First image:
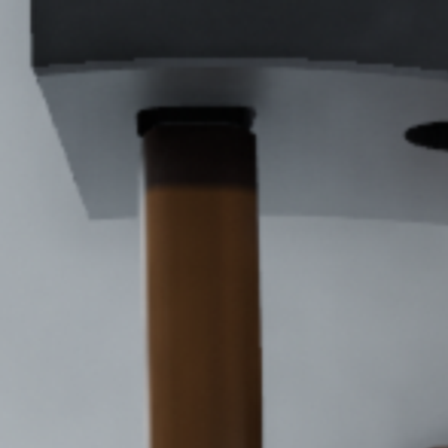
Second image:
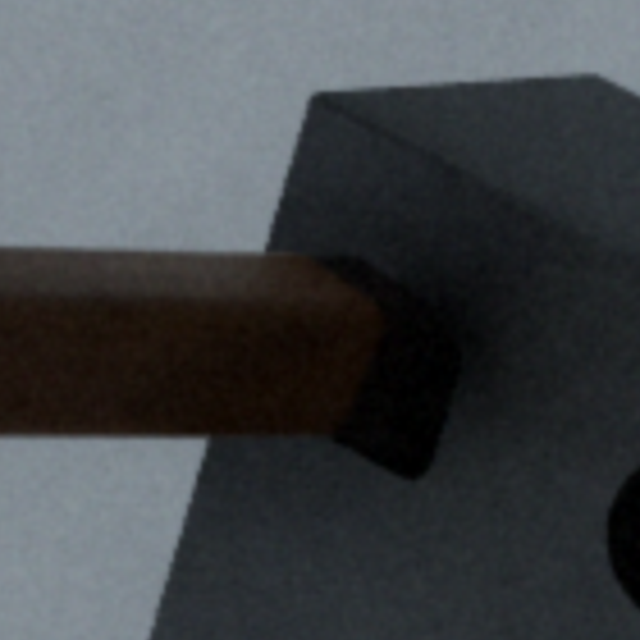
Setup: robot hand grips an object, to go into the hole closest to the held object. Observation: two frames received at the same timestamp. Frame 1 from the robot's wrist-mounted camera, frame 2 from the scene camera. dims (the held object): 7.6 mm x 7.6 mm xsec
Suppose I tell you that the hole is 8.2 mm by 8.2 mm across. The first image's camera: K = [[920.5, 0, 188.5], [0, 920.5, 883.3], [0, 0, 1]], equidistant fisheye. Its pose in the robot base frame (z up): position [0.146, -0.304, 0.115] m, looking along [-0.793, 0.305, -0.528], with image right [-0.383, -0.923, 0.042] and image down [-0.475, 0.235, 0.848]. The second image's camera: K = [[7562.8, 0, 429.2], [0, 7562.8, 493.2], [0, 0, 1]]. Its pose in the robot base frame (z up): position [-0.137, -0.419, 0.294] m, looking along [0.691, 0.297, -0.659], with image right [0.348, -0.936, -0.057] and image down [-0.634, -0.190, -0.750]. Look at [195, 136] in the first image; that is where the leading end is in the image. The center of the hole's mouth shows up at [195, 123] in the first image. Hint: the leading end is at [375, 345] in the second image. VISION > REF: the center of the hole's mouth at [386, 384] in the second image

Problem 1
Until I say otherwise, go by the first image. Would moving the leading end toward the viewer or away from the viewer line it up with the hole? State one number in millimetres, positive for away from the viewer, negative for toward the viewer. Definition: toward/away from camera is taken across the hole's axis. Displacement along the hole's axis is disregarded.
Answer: 2
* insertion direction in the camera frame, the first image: [-0.03, -0.88, -0.48]
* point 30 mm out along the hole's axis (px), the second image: [2, 429]
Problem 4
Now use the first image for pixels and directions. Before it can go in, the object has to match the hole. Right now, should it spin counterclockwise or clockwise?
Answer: counterclockwise
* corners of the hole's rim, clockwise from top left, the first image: [135, 107], [259, 105], [248, 139], [137, 141]
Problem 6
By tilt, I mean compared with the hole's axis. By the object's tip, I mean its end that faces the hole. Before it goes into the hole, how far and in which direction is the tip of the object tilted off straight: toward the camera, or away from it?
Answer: 4.3° away from the camera
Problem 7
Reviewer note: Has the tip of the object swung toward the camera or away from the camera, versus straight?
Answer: The tip has swung 4.3° away from the camera.
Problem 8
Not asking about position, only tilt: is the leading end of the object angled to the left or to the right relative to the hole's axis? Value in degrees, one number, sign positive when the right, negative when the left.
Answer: 0.8
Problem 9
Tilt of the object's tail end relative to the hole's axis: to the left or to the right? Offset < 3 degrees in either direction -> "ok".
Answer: ok
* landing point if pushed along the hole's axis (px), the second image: [398, 343]
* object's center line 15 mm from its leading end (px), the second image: [191, 343]
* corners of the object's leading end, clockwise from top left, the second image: [352, 244], [456, 314], [399, 446], [296, 375]
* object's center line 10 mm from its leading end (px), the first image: [198, 264]
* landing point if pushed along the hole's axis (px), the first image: [194, 113]
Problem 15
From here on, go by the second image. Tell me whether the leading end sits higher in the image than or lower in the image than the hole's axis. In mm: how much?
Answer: 2 mm higher
